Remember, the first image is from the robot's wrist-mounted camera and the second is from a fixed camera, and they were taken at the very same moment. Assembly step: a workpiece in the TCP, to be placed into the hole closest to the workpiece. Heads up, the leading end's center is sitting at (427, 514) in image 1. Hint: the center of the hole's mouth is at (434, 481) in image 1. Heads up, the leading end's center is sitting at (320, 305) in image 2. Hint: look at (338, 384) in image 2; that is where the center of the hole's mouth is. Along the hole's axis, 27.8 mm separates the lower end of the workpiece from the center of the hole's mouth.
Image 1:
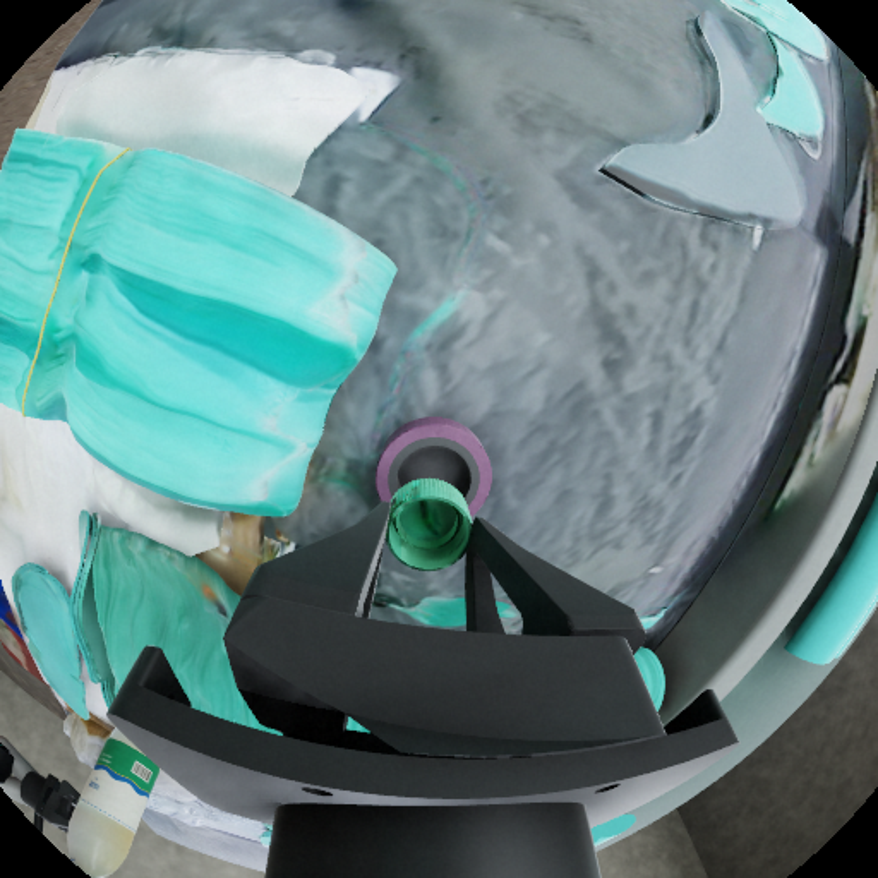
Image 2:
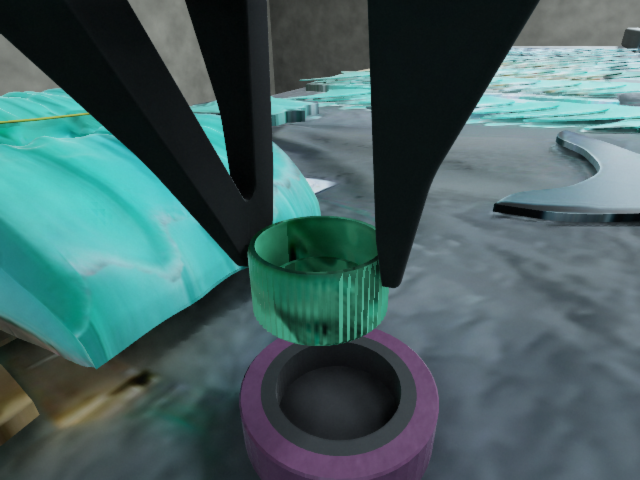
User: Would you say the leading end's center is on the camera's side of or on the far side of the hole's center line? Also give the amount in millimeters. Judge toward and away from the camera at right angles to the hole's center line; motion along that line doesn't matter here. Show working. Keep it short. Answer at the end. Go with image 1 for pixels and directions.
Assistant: Image 1: leading end at (427, 514), hole at (434, 481)
Image 2: leading end at (320, 305), hole at (338, 384)
Let g be the gap along the axis, d the offset away from image 1's camera, and s the offset to the right in image 1
s ≈ -4.3 mm
In image 1 it looks 12.7 mm out along the axis: 0.41 g + 0.91 d + 0.03 s = 12.7
In image 2 it looks 17.6 mm out along the axis: 0.68 g - 0.73 d + 0.02 s = 17.6
Solving: g = 27.7 mm, d = 1.6 mm
Answer: 1.6 mm to the far side
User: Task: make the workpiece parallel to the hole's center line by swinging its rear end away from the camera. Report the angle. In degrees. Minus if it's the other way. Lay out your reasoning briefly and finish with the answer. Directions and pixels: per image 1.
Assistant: If it were straight, the workpiece would be seen about 29° from end-on
It's seen about 26° from end-on
Its rear end leans 29 - 26 = 3° towards the camera, so its leading end points away from the camera
Answer: 3
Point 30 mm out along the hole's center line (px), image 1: (438, 512)
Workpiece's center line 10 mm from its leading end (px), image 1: (428, 526)
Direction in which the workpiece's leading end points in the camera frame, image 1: [-0.06, -0.25, 0.97]
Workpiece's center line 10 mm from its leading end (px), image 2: (319, 268)
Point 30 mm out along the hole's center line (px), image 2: (338, 293)
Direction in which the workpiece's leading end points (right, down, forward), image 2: [0.02, 0.91, 0.42]
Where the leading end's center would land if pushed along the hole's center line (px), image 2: (322, 388)
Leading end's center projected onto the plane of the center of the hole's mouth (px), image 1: (425, 485)
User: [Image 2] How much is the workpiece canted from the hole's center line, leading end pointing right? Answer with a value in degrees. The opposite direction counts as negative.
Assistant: 0
